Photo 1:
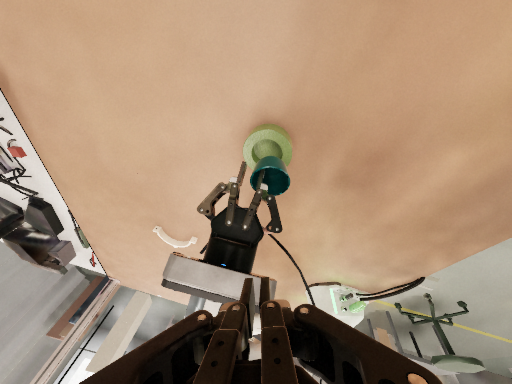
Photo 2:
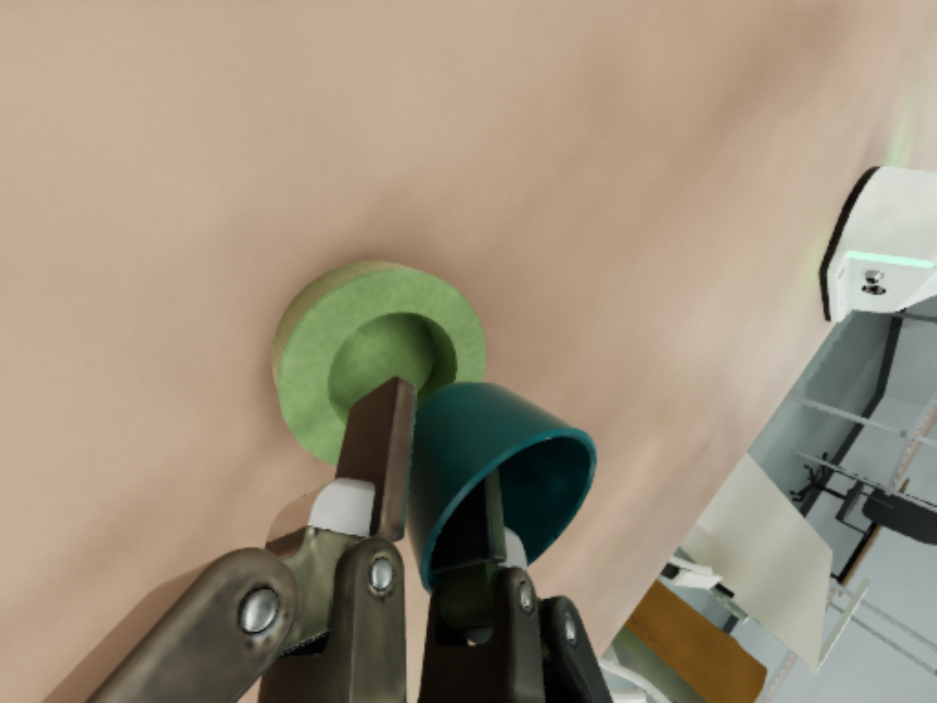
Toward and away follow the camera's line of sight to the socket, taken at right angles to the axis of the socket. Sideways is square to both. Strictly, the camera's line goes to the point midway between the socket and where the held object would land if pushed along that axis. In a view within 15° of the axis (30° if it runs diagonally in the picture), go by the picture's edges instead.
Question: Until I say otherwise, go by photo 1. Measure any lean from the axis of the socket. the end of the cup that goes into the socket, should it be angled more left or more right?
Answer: right
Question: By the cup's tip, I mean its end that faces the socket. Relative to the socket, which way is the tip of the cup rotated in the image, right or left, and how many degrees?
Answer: Left, 5 degrees
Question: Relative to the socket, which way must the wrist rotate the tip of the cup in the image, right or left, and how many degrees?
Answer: Right, 5 degrees
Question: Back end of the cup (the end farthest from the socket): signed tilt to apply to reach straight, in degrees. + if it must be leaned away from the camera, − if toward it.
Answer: -6°
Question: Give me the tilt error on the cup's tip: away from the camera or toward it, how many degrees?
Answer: Toward the camera, 6°
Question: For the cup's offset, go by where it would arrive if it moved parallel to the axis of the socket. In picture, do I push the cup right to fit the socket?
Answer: No
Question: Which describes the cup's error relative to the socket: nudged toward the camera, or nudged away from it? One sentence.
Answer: It's nudged away from the camera.
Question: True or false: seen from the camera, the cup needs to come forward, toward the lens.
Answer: True
